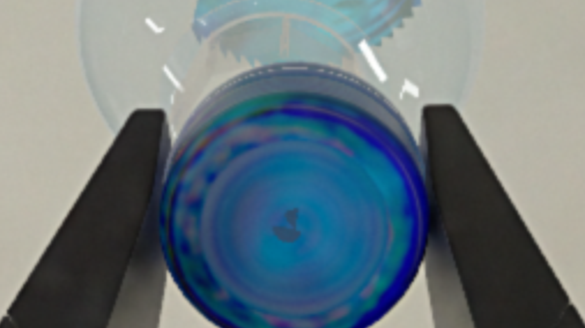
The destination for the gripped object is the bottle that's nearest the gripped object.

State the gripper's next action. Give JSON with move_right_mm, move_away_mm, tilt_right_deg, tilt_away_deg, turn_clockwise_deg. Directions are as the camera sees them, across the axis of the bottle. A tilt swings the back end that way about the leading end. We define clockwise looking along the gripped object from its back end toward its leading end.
{"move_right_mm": -3.6, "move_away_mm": -1.8, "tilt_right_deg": 0, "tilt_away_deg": 10, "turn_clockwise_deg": 0}
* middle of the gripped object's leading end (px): (296, 182)
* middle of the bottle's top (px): (270, 143)
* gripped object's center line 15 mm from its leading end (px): (294, 227)
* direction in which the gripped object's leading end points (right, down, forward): [-0.04, -0.20, 0.98]
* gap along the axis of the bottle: 7 mm
